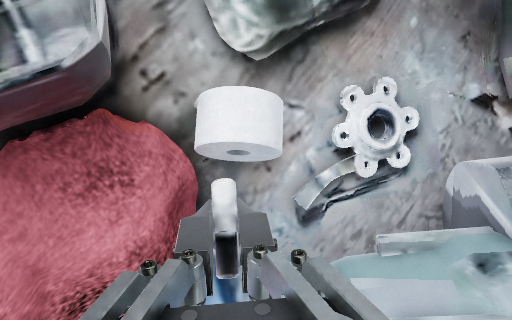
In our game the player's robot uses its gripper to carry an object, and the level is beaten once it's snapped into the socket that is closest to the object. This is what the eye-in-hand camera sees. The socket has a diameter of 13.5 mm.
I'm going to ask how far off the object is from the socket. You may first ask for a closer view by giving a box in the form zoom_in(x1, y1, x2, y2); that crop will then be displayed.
zoom_in(140, 80, 330, 270)
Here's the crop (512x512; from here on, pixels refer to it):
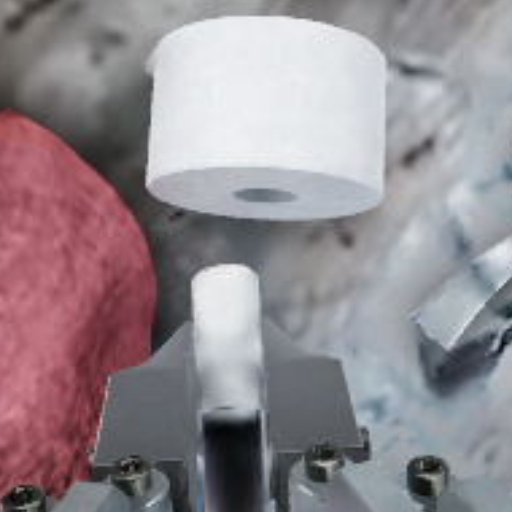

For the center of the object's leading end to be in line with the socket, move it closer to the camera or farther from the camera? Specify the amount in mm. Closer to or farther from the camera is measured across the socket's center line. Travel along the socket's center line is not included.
Hard to tell from this view: probably between 2.0 mm farther and 12.0 mm farther. A closer look or another angle would help.

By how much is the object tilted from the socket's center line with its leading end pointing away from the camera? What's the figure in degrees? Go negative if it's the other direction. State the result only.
8

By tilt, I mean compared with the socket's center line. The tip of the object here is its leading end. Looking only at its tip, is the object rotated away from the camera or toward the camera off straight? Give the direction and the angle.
Away from the camera, 8°
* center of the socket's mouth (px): [265, 196]
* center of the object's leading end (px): [225, 272]
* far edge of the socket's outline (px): [264, 203]
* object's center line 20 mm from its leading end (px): [229, 373]
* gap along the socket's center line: 16.5 mm
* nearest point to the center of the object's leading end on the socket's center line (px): [261, 276]
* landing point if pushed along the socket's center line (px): [229, 190]
